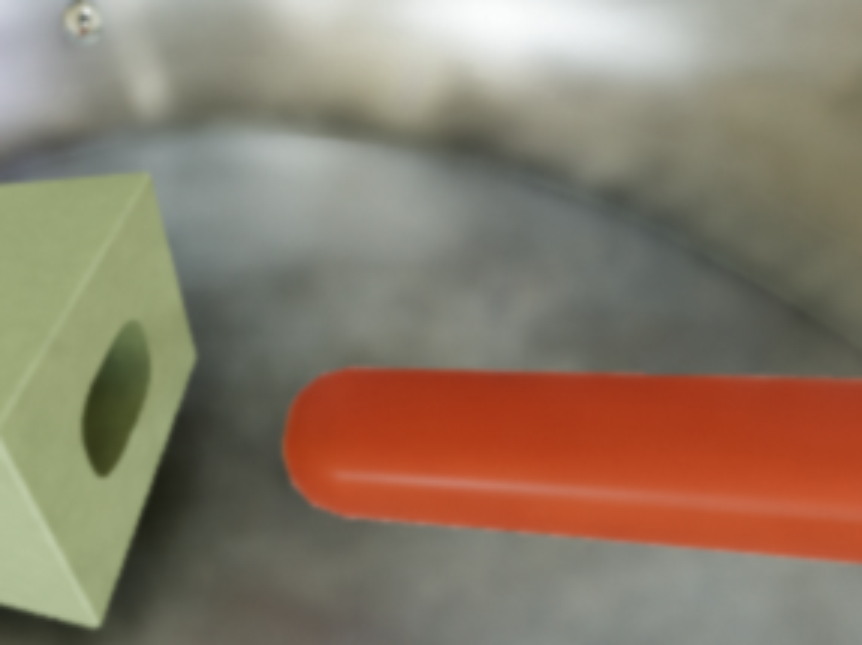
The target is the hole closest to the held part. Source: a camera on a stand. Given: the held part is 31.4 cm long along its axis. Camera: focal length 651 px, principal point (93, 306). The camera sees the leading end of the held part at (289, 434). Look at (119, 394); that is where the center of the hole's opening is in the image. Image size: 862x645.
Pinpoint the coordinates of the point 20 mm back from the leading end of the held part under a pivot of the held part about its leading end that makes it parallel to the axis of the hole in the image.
(512, 456)
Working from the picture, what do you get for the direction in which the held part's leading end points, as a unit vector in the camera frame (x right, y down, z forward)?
[-0.88, 0.03, 0.47]
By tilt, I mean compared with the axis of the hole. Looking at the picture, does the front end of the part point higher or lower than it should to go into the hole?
lower
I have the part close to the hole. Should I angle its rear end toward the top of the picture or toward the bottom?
Bottom
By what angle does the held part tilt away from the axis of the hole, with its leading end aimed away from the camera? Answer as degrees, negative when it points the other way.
2
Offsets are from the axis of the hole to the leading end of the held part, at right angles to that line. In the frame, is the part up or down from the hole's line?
It's down from the line in the frame.
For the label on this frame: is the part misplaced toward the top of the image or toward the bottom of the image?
Bottom
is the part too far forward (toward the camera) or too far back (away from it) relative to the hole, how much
too far forward, 1 mm
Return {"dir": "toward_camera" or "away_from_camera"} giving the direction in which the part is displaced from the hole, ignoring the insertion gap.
{"dir": "toward_camera"}
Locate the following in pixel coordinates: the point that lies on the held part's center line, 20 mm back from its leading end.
(512, 447)
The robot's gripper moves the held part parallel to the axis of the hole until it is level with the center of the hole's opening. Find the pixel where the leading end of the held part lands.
(113, 417)
